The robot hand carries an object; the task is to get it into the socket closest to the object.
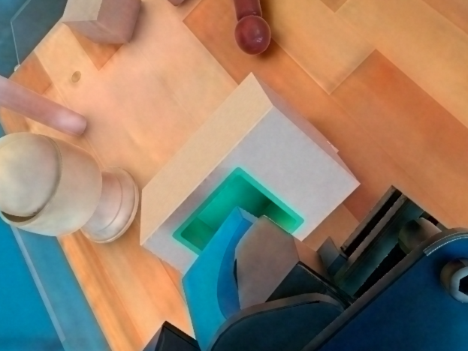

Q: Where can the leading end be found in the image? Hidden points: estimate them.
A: (244, 262)
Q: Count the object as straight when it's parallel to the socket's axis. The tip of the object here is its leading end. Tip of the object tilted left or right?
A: Left
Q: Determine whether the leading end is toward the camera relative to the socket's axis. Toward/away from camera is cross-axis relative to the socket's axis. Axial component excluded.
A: yes
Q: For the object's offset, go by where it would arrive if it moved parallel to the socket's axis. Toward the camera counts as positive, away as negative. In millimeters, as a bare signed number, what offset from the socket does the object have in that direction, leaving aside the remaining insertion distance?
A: 2.4
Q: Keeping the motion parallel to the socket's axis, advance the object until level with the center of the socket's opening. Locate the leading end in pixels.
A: (234, 223)
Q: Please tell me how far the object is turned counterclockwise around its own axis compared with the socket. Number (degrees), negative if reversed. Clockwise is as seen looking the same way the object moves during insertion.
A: 6.0
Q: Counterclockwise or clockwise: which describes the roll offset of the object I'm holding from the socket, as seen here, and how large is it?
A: Counterclockwise, 6.0°.
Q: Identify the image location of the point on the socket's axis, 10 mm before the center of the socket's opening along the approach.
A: (243, 242)
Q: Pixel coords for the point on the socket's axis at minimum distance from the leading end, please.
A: (250, 267)
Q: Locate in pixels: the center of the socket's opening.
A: (239, 228)
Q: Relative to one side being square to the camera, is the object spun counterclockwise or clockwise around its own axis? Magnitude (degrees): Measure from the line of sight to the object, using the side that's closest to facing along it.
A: counterclockwise, 32.2°
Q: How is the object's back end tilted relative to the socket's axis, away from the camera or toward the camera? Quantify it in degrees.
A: toward, 1.3°
